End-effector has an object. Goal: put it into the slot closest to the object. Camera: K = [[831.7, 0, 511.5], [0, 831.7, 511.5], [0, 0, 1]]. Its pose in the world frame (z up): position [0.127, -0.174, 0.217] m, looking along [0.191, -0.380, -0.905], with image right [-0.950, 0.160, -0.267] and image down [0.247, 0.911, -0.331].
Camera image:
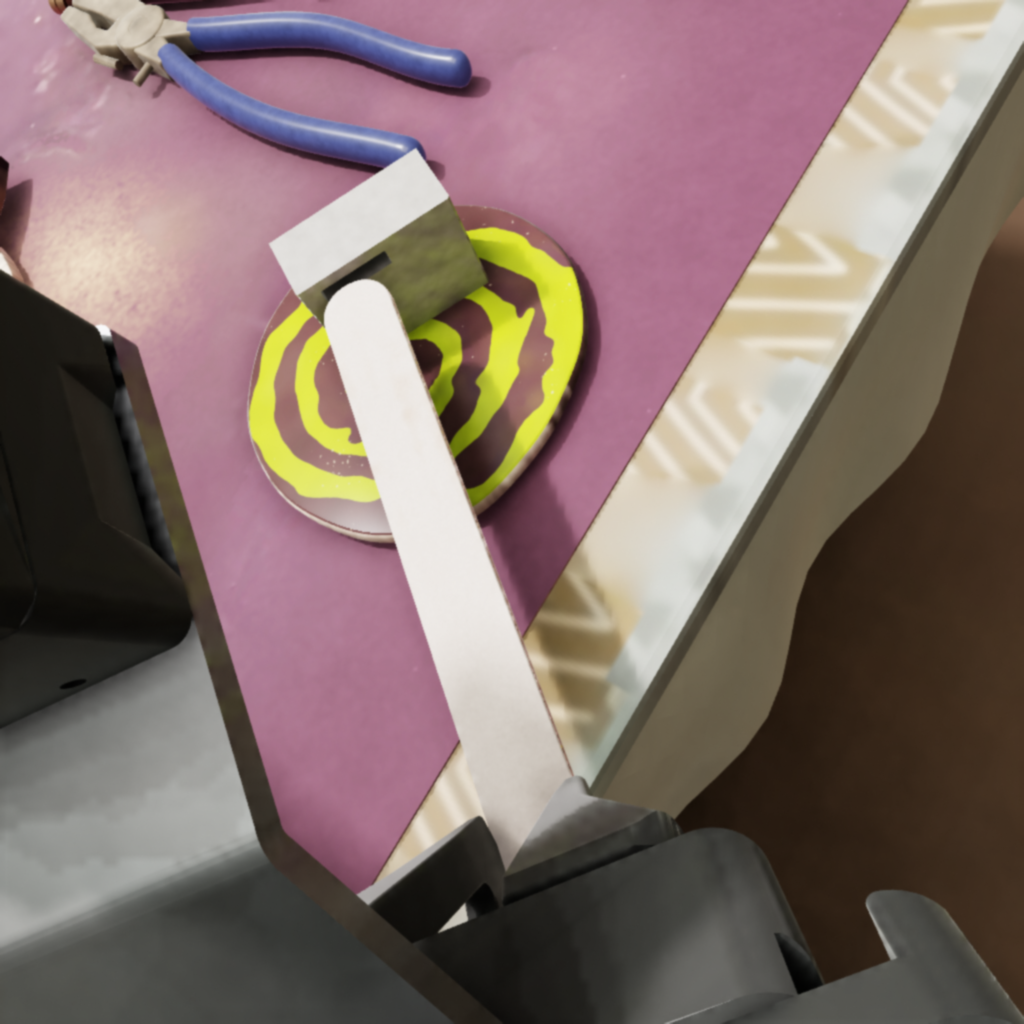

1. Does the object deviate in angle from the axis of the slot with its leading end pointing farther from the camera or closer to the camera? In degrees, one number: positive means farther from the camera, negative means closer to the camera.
-0.4

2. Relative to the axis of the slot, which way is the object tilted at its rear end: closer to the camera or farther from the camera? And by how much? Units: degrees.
0.4° farther

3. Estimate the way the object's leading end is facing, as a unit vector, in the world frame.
[0.19, -0.98, -0.01]

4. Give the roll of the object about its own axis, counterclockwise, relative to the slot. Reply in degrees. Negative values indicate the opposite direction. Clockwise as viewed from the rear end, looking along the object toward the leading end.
1.9

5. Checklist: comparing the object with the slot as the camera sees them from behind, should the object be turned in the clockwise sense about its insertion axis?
Yes

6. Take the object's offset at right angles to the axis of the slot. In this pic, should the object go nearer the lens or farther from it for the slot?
Farther

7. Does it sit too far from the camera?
No.

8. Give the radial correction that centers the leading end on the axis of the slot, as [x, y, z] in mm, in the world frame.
[-2.5, -0.9, -2.2]

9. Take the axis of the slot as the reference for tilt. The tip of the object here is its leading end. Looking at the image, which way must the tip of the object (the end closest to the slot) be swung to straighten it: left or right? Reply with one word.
left

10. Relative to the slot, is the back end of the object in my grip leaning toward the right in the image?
No

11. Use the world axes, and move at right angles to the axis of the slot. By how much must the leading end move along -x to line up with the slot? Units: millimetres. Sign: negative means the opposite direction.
2.5

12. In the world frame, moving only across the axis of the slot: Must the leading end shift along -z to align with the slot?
Yes
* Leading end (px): (350, 288)
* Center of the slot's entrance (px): (356, 277)
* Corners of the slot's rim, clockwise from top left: (319, 292), (384, 250), (392, 262), (328, 303)
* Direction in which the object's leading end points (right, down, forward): [-0.34, -0.84, 0.42]
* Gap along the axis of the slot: 4.2 mm
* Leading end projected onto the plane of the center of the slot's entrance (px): (344, 277)
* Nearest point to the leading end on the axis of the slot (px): (362, 287)
